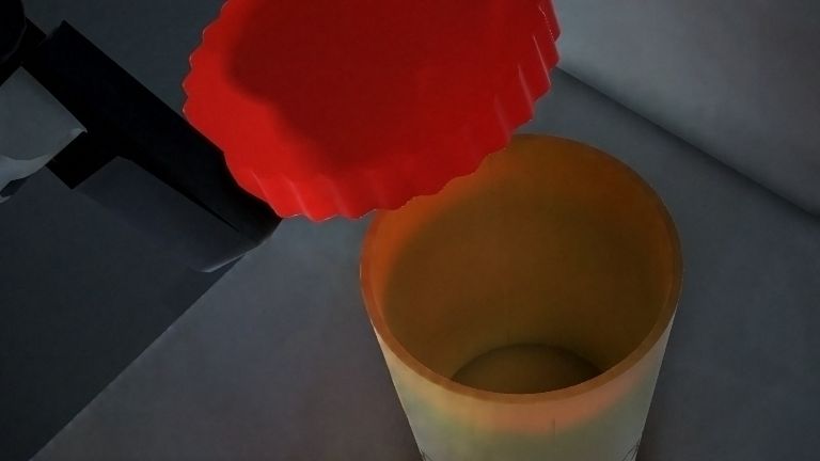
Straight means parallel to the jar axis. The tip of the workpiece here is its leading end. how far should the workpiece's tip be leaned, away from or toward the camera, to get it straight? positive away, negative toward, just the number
+9°

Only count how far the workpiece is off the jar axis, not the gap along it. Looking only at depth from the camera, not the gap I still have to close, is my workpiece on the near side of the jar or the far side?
It's on the far side.

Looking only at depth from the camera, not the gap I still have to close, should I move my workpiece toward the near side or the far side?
Toward the near side.

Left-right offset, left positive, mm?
16.6 mm

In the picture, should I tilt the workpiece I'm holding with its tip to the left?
Yes

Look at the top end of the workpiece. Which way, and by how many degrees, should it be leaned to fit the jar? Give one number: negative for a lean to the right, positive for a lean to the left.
-13°
